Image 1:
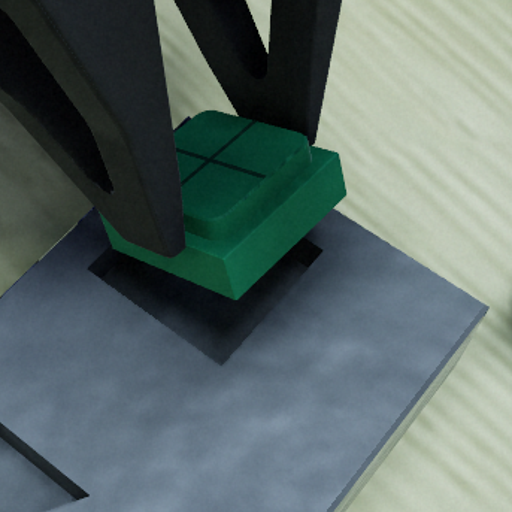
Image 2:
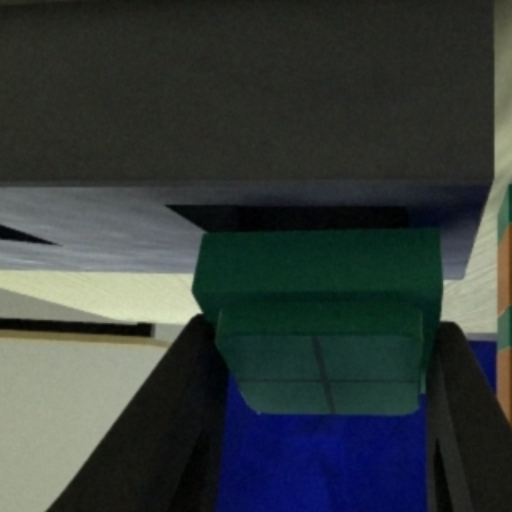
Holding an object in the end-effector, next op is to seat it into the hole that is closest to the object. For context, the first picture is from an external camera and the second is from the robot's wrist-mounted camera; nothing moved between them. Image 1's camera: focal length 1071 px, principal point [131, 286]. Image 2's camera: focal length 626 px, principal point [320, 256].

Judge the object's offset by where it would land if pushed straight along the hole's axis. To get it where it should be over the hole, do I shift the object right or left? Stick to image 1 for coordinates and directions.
left

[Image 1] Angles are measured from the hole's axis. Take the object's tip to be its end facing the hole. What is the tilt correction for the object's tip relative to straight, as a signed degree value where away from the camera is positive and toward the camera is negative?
+17°

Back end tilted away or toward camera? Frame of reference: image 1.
away

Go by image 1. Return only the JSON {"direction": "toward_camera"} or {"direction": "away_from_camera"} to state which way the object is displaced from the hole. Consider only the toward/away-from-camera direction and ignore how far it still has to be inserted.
{"direction": "away_from_camera"}

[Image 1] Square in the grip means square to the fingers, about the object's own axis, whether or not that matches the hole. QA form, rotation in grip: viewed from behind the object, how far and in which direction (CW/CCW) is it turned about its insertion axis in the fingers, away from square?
4° CCW

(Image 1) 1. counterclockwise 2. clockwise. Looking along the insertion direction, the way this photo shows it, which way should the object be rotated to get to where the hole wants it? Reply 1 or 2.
1

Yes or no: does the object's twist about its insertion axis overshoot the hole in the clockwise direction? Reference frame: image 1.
Yes

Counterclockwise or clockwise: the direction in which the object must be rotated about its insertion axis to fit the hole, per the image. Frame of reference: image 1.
counterclockwise

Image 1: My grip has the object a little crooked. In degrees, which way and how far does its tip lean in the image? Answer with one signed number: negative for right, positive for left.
-19°

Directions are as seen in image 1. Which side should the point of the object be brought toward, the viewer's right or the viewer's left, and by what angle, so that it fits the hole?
The viewer's left, 19°
